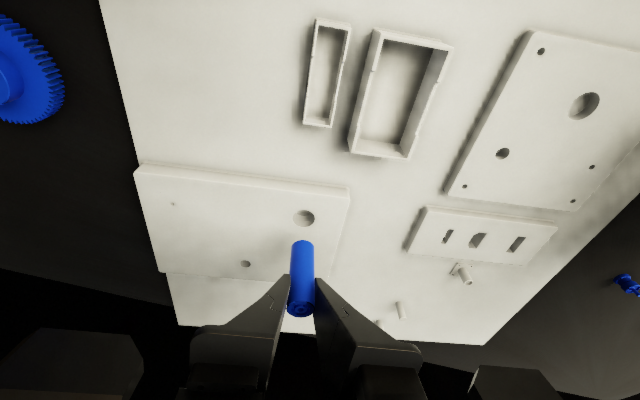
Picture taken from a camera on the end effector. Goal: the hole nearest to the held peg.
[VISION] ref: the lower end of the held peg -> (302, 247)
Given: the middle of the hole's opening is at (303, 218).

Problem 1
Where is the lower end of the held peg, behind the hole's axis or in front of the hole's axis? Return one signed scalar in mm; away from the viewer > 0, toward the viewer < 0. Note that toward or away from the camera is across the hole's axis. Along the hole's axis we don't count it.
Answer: 6
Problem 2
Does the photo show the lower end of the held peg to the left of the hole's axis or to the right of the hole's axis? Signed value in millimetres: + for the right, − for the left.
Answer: 0
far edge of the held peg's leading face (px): (302, 255)
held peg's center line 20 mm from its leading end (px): (302, 270)
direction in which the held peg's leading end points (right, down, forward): [-0.03, -0.58, 0.81]
